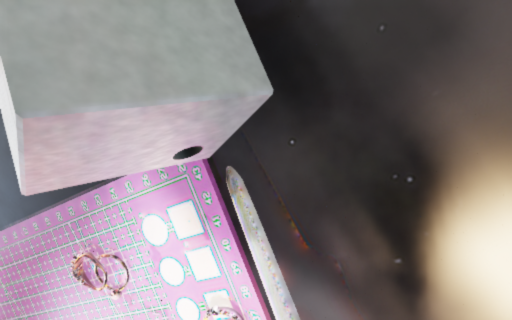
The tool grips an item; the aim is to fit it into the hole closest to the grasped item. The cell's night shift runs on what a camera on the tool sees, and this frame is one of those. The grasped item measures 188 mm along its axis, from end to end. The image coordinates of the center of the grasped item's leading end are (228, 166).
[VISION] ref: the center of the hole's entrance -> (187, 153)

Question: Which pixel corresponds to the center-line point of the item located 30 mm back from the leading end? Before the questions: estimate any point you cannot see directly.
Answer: (276, 294)
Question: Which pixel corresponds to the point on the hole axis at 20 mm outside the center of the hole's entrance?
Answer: (216, 232)
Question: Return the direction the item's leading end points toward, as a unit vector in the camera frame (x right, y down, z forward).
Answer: [-0.35, -0.85, 0.39]
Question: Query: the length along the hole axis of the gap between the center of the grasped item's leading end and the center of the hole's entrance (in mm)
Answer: 6.7 mm
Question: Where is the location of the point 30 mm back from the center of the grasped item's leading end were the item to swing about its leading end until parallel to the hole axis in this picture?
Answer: (277, 292)
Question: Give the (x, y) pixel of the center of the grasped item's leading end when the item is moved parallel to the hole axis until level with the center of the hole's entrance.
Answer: (218, 140)
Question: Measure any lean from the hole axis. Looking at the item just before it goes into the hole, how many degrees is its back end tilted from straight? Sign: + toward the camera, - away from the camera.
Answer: +11°
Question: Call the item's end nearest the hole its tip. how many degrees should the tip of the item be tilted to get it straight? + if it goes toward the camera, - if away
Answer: +11°
